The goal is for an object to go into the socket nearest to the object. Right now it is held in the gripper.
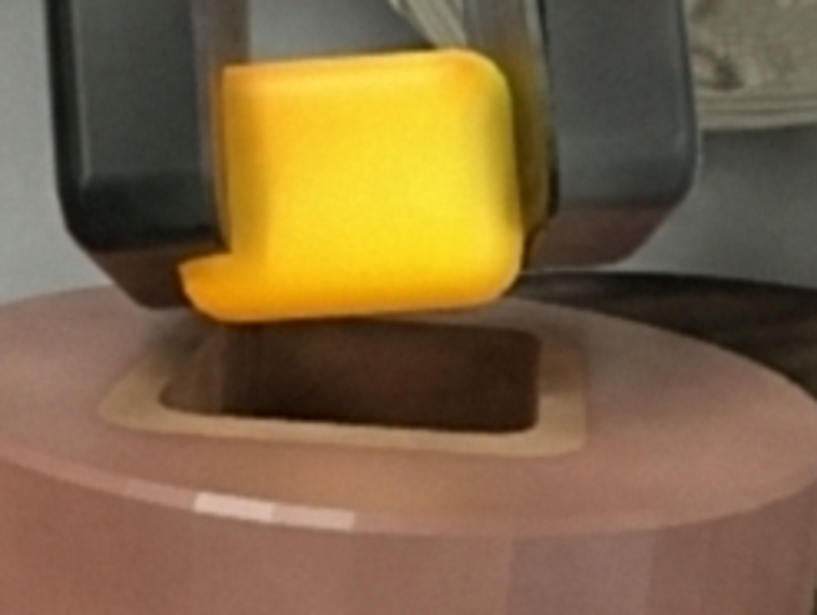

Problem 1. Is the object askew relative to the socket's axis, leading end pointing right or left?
right
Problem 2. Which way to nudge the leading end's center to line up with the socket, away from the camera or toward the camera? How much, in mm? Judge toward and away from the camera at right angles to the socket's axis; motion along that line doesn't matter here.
toward, 0.1 mm
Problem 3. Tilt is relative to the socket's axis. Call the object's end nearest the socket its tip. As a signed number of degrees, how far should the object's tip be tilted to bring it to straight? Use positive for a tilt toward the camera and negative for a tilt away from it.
-5°
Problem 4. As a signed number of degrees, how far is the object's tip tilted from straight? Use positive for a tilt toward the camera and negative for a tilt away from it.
+5°
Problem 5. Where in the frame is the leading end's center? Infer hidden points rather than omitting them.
(376, 298)
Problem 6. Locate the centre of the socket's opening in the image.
(369, 365)
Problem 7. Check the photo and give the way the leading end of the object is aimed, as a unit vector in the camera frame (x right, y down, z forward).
[0.09, 0.98, 0.17]
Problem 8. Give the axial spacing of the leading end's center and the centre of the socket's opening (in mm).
3.6 mm
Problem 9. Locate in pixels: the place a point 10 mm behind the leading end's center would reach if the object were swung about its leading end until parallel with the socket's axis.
(391, 105)
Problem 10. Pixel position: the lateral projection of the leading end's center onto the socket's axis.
(374, 298)
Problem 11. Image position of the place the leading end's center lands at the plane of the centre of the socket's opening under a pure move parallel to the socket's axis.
(371, 364)
